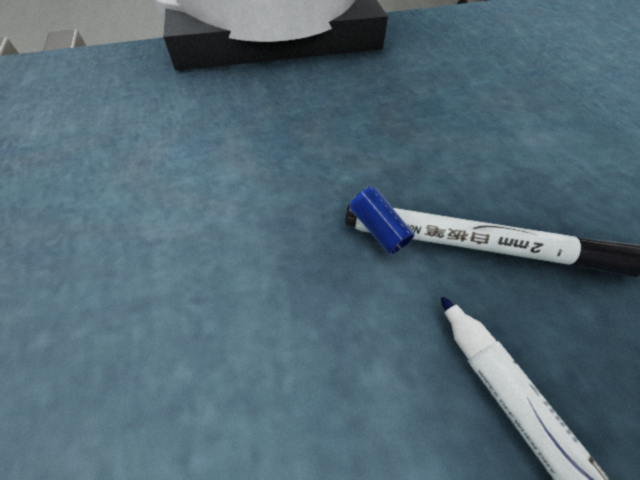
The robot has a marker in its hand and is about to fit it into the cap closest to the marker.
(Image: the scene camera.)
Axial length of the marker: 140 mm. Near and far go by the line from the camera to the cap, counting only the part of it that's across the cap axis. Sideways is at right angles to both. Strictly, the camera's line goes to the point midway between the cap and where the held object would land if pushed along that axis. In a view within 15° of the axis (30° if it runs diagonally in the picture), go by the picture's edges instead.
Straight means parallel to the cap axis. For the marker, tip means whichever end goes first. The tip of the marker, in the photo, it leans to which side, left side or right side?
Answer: right

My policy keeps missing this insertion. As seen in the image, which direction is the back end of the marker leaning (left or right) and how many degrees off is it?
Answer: Left, 3 degrees

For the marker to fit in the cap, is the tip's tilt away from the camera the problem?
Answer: Yes

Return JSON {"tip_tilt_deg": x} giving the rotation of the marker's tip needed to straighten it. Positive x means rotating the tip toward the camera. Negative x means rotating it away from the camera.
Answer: {"tip_tilt_deg": 10}

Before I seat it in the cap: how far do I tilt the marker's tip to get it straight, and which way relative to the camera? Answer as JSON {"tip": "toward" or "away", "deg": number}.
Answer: {"tip": "toward", "deg": 10}

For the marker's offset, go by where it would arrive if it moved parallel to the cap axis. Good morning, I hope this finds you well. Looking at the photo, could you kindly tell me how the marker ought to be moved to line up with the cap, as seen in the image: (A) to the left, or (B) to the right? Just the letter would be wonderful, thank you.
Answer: B
